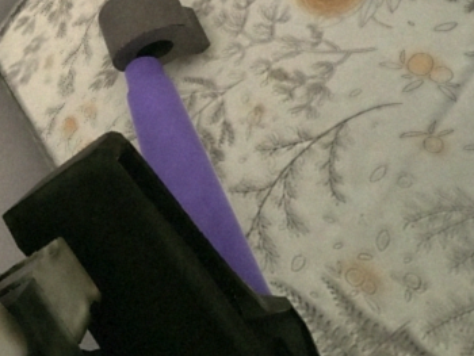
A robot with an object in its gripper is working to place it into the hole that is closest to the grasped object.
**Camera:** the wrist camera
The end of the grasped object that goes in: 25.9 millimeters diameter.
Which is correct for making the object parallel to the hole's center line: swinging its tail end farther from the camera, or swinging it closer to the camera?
Farther
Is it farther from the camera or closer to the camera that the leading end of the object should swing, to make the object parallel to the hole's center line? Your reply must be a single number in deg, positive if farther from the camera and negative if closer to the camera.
-20
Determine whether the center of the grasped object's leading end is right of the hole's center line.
No
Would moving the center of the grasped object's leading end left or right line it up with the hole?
Right
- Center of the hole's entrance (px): (154, 51)
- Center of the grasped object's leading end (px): (142, 69)
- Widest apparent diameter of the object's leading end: 38 px
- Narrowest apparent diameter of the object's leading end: 26 px
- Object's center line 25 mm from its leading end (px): (153, 98)
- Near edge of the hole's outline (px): (152, 42)
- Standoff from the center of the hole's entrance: 0.0091 m
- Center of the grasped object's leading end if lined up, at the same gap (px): (159, 63)
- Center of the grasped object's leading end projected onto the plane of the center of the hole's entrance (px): (138, 57)
